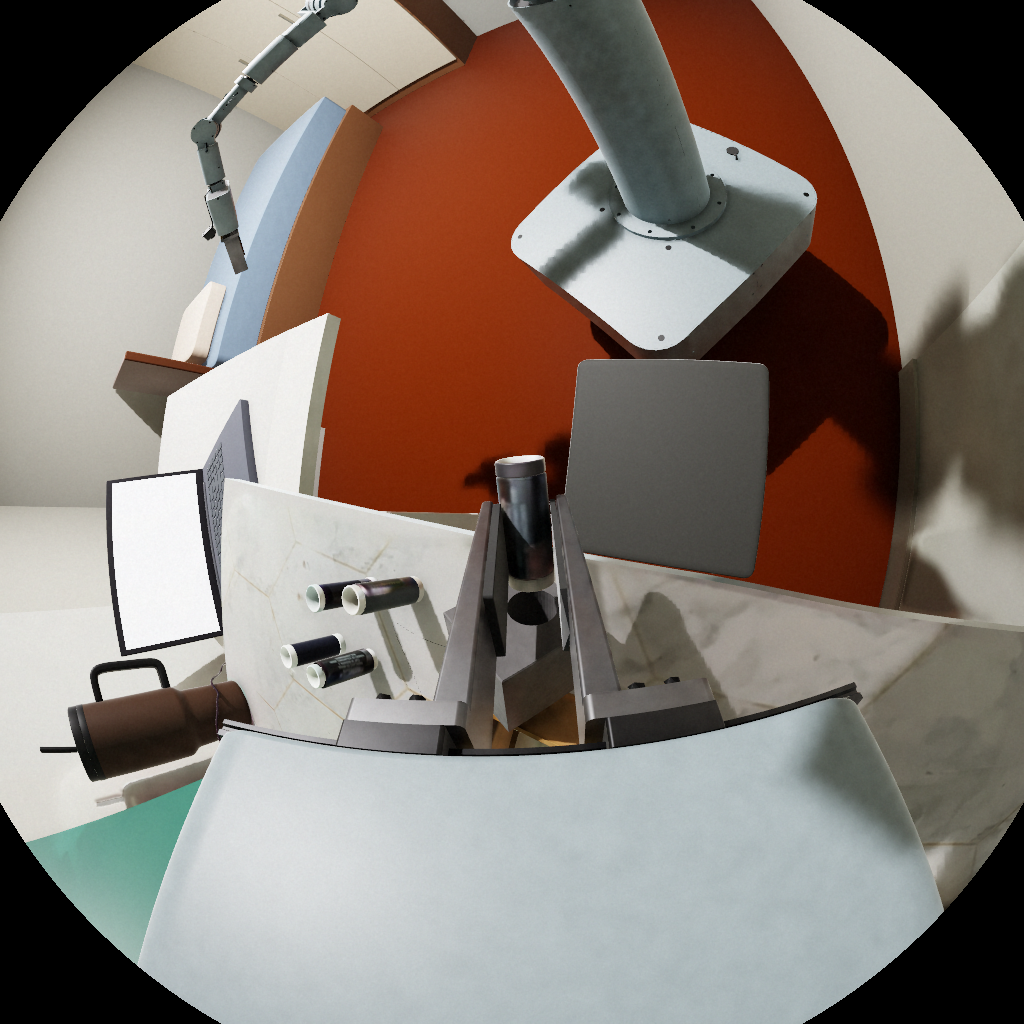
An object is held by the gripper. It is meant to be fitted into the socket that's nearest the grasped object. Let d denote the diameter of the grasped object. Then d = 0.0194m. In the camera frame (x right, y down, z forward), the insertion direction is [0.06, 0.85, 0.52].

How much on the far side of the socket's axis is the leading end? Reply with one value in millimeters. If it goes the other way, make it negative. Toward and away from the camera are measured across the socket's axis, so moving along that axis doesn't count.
-2.7
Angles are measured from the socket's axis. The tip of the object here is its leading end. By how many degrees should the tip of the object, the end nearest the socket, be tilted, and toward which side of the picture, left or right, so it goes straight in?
3° to the left
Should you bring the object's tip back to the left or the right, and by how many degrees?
The left, 3°
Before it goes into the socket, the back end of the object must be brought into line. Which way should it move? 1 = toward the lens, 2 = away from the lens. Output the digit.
1
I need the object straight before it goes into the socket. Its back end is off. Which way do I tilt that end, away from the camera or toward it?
Toward the camera.
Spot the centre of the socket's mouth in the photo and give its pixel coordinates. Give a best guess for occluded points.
(532, 606)
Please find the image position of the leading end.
(531, 582)
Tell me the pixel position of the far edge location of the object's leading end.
(531, 572)
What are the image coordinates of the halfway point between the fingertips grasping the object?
(527, 530)
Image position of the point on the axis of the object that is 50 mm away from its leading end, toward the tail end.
(519, 463)
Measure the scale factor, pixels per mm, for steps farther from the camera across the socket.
1.6
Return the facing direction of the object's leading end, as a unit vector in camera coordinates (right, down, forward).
[0.11, 0.96, 0.27]
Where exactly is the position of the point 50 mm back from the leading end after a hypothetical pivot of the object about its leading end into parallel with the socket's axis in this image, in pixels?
(527, 474)
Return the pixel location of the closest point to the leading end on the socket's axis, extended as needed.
(531, 577)
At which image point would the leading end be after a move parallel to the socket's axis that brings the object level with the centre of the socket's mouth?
(532, 610)
